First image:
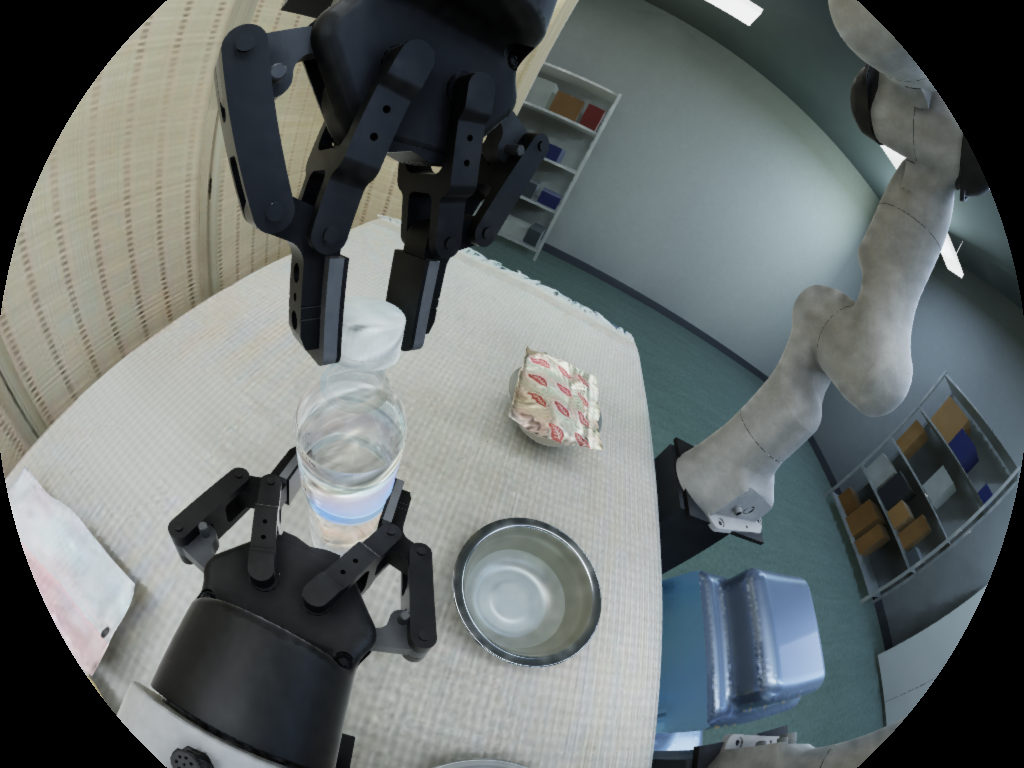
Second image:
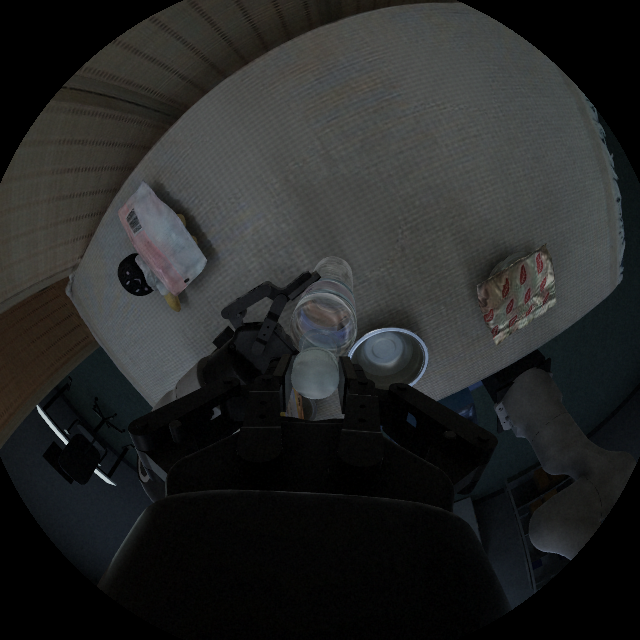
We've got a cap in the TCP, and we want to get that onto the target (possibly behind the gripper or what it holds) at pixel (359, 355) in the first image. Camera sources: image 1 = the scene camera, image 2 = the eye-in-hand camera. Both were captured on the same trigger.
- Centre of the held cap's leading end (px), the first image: (361, 349)
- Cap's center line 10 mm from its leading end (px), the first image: (365, 326)
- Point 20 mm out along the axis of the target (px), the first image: (366, 314)
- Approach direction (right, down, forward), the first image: [-0.39, 0.70, 0.60]
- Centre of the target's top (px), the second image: (317, 360)
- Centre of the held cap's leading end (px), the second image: (315, 367)
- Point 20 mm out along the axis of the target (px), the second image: (313, 380)
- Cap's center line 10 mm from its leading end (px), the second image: (315, 375)
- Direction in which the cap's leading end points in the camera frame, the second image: [0.02, -0.30, 0.95]
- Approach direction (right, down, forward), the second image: [0.10, -0.45, 0.89]
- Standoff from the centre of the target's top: 0.005 m
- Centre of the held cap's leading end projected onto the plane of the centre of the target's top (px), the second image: (316, 363)
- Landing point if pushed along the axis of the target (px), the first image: (360, 359)
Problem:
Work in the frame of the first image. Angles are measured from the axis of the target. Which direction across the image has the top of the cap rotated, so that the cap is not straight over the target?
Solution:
Left
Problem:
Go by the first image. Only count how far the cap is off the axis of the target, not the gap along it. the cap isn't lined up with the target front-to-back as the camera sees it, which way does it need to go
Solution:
back, away from the camera
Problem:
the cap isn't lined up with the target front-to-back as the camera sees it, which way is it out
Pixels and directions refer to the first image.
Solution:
forward, toward the camera
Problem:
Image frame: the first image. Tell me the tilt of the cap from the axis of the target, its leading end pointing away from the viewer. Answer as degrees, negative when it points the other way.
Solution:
-10
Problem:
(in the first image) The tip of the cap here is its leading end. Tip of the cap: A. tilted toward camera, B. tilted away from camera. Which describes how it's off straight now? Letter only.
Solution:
A
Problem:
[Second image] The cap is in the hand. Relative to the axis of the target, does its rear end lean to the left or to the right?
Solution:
Right
